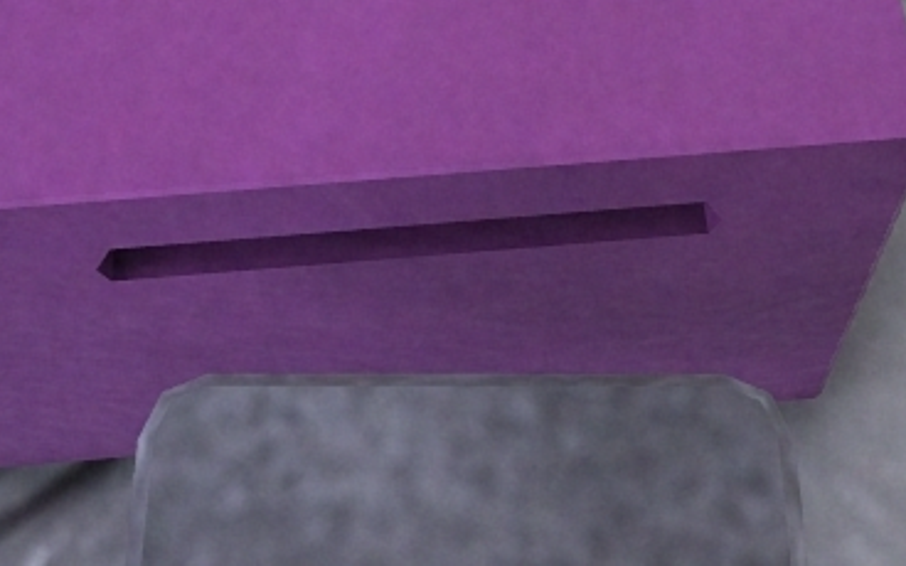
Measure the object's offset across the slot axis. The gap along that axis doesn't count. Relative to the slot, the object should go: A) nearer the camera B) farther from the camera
B
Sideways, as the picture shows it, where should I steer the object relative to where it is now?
Further left
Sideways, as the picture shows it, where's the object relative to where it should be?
Too far right
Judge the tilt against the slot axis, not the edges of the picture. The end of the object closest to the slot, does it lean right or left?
It leans right.
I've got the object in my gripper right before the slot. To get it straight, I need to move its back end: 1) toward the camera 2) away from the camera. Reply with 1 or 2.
1
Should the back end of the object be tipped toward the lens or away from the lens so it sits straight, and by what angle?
Toward the lens, 3°
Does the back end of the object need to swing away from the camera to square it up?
No
